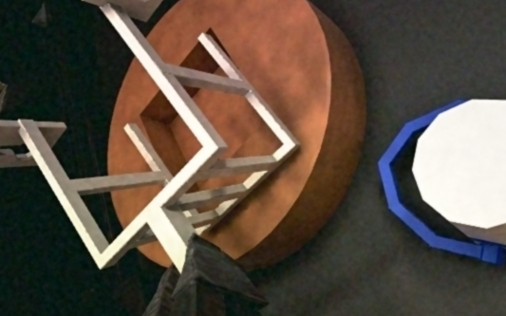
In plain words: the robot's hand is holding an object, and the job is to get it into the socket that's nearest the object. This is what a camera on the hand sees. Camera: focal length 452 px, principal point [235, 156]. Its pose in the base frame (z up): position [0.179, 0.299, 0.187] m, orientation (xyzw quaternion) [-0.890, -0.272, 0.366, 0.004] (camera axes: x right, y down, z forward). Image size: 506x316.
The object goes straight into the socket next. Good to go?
No. Tilt the object's back end 10 degrees toward the top of the picture and 16 degrees away from the viewer, pivoting on its leading end. Move the object 7.8 mm toward the top of the picture and 28.8 mm away from the viewer. Then push it straight in.
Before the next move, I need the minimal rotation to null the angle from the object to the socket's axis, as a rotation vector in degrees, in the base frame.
[-6, -18, 0]
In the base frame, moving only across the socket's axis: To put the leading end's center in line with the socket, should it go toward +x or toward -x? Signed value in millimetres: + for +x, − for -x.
-29.8
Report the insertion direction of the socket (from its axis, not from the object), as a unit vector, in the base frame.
[0.00, 0.00, -1.00]
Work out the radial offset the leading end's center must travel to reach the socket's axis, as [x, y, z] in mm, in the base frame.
[-29.8, 1.1, 0.0]
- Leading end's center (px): [207, 135]
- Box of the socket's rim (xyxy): [139, 26, 270, 209]
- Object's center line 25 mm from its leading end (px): [177, 135]
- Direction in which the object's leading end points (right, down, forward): [0.49, -0.04, 0.87]
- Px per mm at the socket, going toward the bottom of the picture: 1.8
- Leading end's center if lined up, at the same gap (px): [178, 109]
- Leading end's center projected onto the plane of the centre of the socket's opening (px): [224, 141]
